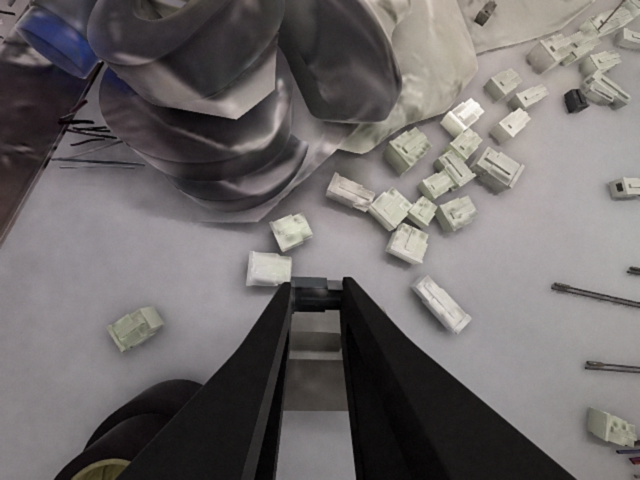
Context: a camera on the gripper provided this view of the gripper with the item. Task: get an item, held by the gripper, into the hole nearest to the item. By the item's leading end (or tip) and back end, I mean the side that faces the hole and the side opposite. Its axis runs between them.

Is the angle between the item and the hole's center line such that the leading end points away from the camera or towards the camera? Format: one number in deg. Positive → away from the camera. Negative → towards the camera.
7.4
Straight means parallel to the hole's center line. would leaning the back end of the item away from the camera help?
yes
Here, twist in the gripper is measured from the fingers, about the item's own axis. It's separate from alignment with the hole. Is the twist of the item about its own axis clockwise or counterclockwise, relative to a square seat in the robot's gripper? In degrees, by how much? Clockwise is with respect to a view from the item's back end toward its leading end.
0.2° clockwise
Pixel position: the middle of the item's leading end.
(315, 307)
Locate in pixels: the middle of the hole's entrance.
(313, 341)
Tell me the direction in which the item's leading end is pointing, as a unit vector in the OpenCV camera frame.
[-0.08, 0.88, 0.47]
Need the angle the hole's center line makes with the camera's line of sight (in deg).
44.3
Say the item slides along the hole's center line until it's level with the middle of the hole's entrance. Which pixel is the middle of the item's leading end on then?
(313, 340)
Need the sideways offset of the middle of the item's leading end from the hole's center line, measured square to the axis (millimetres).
0
